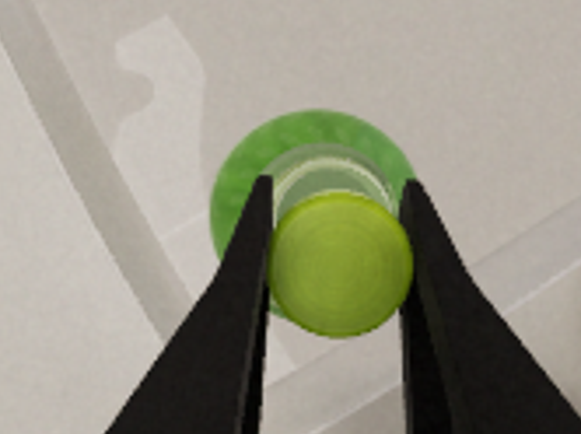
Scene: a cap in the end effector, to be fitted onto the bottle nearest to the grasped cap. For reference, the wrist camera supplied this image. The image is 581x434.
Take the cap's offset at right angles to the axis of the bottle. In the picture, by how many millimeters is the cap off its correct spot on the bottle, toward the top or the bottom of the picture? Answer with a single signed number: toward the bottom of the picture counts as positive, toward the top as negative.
+7.3 mm

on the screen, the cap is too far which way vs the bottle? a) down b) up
a
